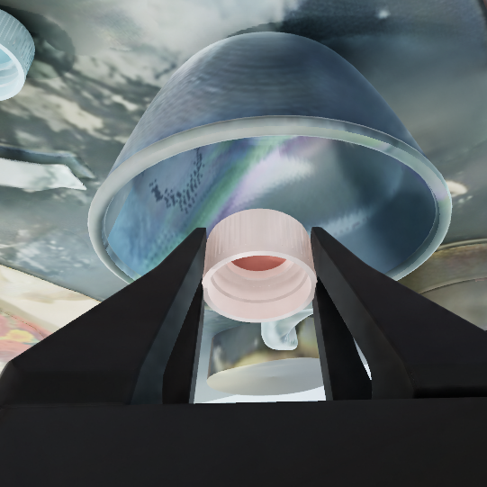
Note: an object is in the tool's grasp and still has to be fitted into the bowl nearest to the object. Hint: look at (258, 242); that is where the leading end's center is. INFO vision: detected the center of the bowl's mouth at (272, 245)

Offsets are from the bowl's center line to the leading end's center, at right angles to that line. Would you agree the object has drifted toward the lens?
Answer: Yes
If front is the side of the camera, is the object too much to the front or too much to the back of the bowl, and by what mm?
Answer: Too much to the front, 8 mm.
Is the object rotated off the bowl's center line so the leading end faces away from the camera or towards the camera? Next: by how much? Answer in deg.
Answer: away, 11°
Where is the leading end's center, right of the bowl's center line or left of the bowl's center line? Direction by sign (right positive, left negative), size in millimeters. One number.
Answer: -4
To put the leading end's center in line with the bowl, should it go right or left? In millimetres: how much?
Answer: right, 4 mm
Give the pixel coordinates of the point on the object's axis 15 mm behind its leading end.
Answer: (259, 285)
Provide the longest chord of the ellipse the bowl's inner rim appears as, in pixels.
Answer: 339 px
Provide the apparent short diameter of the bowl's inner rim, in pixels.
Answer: 172 px
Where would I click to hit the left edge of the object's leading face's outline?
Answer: (207, 244)
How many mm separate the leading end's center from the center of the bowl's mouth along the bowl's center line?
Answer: 3 mm
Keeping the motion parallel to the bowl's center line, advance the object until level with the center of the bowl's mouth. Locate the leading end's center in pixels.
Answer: (258, 233)
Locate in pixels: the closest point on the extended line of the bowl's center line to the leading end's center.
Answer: (272, 253)
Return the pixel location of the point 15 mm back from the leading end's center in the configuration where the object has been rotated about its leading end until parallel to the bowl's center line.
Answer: (260, 291)
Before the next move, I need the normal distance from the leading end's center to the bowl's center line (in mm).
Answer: 9 mm
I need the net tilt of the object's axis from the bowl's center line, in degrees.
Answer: 11°
